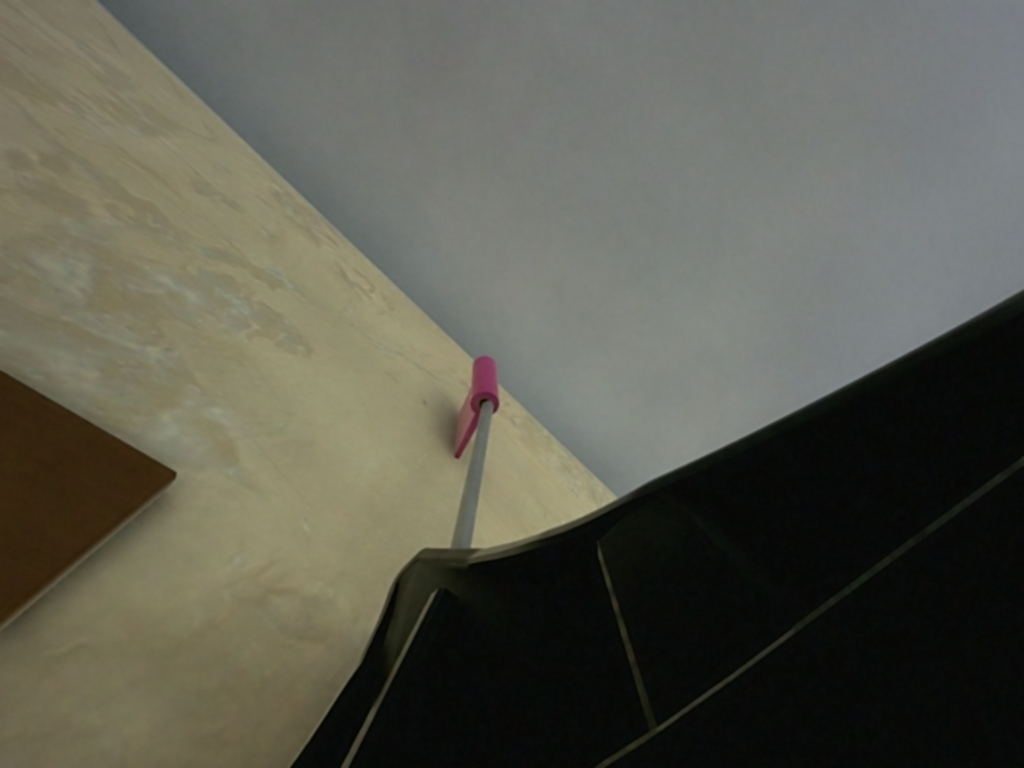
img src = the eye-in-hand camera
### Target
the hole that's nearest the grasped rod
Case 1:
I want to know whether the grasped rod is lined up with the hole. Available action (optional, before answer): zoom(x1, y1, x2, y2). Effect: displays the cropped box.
zoom(430, 370, 530, 470)
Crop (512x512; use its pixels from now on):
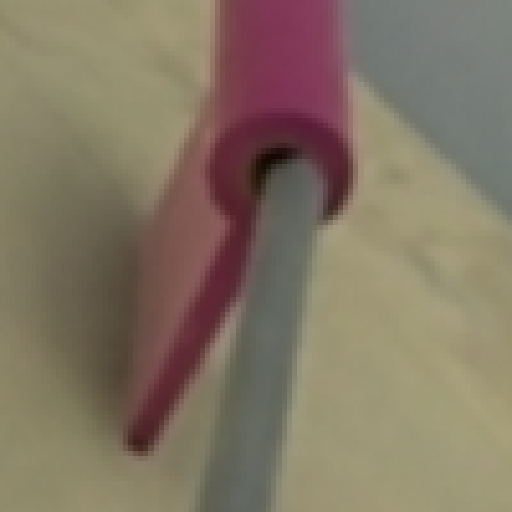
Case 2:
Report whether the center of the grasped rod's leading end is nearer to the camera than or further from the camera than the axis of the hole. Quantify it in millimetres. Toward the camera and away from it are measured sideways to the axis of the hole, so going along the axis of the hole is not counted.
Nearer, 3 mm
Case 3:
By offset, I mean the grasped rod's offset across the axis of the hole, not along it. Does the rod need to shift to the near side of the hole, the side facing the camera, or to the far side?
far
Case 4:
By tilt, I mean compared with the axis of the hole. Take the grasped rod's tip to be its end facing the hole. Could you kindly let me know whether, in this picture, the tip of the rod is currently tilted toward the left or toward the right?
The tip is tilted toward the right.
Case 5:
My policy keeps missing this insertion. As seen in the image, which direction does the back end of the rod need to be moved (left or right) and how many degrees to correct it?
Right, 5 degrees
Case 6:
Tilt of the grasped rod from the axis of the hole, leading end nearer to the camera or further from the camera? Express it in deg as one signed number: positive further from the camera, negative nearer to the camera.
+6
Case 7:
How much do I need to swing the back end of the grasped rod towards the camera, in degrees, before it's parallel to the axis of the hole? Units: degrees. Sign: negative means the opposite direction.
-6
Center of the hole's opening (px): (280, 176)
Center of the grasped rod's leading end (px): (300, 163)
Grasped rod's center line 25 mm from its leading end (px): (280, 267)
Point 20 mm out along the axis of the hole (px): (281, 272)
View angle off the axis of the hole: 31°
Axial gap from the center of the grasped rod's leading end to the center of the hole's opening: 2 mm
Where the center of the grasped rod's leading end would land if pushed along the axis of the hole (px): (299, 153)
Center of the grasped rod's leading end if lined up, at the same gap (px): (280, 186)
